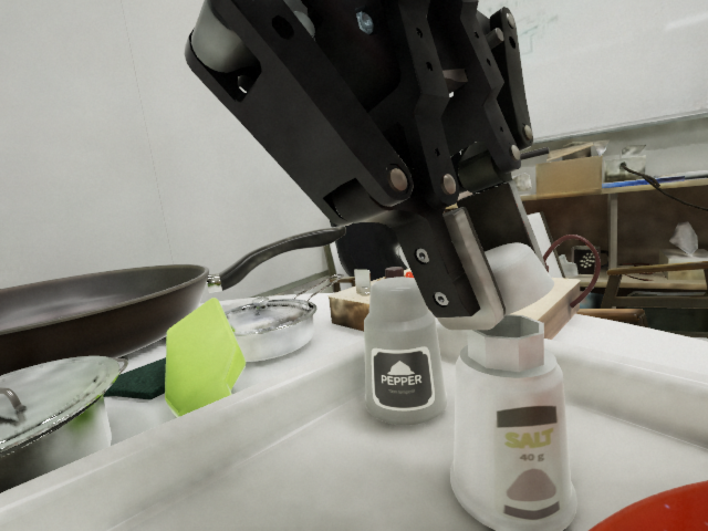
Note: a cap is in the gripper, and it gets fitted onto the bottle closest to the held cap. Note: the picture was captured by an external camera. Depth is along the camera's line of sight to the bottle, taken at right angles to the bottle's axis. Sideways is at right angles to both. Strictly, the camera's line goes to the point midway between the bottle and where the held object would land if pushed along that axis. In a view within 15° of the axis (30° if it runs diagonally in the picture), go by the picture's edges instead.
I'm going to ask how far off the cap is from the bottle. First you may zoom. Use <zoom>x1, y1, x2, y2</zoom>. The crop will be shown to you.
<zoom>430, 250, 600, 420</zoom>
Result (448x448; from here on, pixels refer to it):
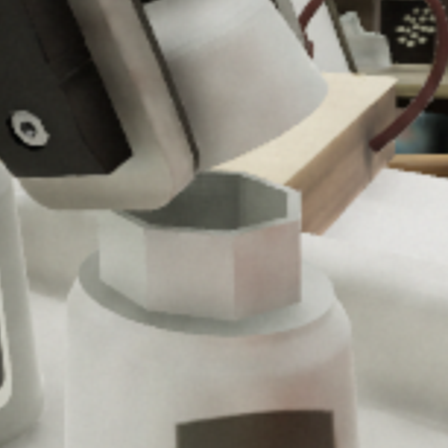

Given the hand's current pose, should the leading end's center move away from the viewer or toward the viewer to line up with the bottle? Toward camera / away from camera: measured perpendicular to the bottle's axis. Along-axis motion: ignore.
Away

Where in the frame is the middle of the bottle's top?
(197, 197)

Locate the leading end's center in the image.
(198, 129)

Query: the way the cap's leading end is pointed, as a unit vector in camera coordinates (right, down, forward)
[0.46, 0.89, 0.03]

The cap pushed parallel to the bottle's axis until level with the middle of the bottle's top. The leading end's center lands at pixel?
(200, 204)

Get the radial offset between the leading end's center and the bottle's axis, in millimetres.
2 mm
